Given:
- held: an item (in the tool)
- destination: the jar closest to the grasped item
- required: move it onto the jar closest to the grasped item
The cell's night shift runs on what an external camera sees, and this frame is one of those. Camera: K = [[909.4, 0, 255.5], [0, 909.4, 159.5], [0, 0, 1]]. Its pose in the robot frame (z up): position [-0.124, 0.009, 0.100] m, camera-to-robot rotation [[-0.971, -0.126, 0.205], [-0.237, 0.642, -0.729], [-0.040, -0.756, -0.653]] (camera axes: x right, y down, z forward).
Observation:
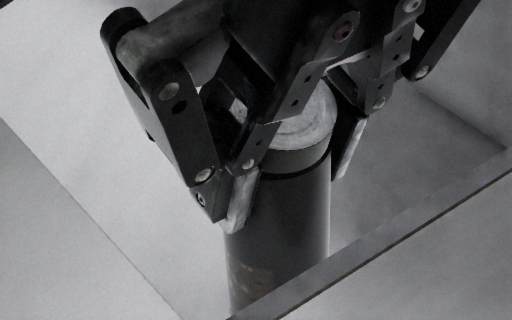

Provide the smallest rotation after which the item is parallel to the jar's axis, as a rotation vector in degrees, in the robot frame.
[6, 13, 0]
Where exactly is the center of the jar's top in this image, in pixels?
[272, 141]
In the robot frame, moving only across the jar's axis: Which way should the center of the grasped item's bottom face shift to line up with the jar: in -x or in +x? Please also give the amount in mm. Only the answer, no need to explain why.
0.3 mm -x
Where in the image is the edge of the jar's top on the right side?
[331, 139]
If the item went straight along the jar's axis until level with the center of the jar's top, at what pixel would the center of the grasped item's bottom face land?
[271, 141]
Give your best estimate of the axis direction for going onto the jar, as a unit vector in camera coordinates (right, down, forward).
[0.04, 0.76, 0.65]
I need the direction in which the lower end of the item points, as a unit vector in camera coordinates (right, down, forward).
[-0.16, 0.63, 0.76]
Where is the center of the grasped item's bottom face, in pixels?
[271, 126]
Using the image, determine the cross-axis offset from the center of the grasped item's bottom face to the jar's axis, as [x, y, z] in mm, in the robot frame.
[-0.3, -0.3, 0.0]
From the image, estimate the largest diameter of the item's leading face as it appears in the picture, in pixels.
119
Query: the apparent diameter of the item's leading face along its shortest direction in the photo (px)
87
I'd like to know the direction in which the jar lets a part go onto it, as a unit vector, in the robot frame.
[0.00, 0.00, -1.00]
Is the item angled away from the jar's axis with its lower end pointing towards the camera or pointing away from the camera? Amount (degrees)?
9.6° away
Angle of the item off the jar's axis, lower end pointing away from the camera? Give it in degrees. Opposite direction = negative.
9.6
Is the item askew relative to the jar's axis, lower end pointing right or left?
left
